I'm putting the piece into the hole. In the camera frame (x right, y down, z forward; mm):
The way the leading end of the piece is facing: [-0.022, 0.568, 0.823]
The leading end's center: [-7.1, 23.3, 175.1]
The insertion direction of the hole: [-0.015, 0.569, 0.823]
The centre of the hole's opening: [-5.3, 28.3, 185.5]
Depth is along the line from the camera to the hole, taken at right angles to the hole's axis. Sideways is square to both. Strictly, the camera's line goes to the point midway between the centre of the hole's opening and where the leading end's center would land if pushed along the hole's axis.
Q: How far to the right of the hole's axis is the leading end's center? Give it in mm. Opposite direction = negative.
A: -2.1

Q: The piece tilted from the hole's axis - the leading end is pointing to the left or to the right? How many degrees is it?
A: 0.4° left

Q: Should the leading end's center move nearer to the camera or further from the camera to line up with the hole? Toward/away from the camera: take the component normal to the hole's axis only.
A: further
